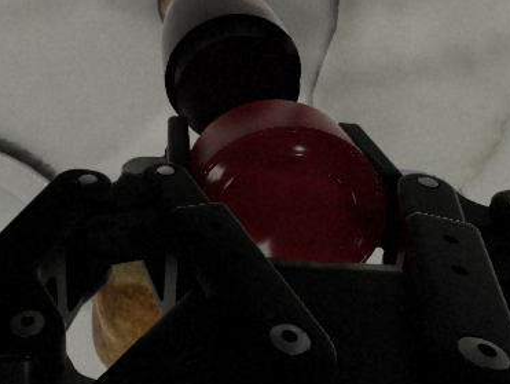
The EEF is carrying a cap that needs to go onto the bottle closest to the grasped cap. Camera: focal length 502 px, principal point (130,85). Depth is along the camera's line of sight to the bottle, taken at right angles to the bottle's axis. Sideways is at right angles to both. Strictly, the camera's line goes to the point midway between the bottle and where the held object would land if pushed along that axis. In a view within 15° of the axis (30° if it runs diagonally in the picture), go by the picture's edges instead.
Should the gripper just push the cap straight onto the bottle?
Not yet. Tilt the cap's tail end 10.3 degrees away from the camera, pivoting on its leading end. Move the cap 12.1 mm towards the camera. Then slide it straight on.
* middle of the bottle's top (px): (238,92)
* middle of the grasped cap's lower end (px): (269,179)
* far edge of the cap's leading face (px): (295,247)
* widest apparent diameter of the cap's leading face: 173 px
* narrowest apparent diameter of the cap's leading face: 151 px
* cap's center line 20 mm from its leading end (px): (284,216)
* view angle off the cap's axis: 29.4 degrees
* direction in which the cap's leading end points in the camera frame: [0.08, -0.30, 0.95]
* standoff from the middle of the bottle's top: 32.9 mm
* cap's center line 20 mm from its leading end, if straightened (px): (287,226)
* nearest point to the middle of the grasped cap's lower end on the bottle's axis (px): (258,146)
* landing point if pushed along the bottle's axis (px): (248,121)
